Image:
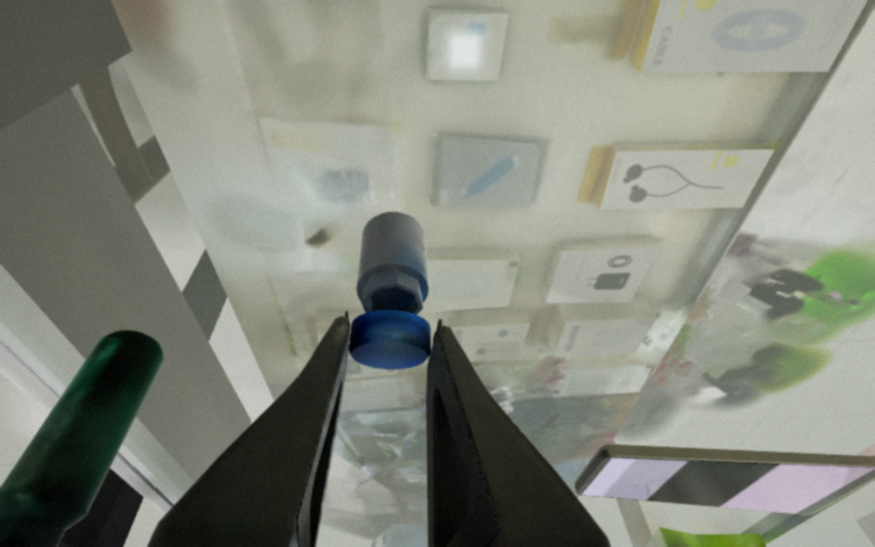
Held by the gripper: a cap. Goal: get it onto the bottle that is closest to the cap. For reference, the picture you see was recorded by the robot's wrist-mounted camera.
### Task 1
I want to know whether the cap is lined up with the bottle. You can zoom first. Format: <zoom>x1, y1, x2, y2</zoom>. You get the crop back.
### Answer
<zoom>330, 260, 460, 390</zoom>
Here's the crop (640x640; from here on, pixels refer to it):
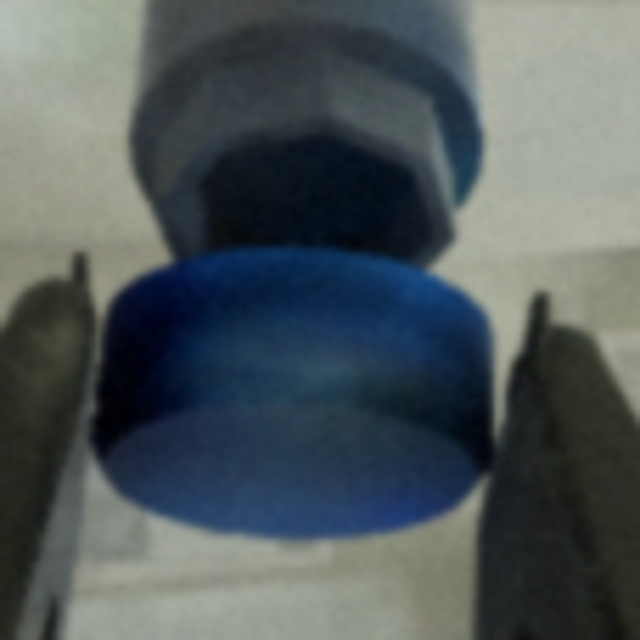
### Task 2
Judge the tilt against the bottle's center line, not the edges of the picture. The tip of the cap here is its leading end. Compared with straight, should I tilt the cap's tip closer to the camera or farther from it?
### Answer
Farther from the camera.
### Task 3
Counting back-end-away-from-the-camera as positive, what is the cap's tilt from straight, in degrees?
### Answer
16 degrees
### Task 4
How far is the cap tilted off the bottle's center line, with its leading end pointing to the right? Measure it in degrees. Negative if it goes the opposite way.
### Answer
2
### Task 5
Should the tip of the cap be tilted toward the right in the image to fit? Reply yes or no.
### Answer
no
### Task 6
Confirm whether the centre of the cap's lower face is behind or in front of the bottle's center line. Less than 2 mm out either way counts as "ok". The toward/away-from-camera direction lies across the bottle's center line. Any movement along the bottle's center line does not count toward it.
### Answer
behind
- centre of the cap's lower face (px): [299, 336]
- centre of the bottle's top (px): [306, 226]
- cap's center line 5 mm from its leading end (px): [296, 405]
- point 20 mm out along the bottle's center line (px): [303, 463]
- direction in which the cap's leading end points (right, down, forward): [-0.01, -0.85, 0.53]
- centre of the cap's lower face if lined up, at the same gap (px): [305, 304]
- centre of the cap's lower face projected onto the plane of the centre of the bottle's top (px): [301, 258]
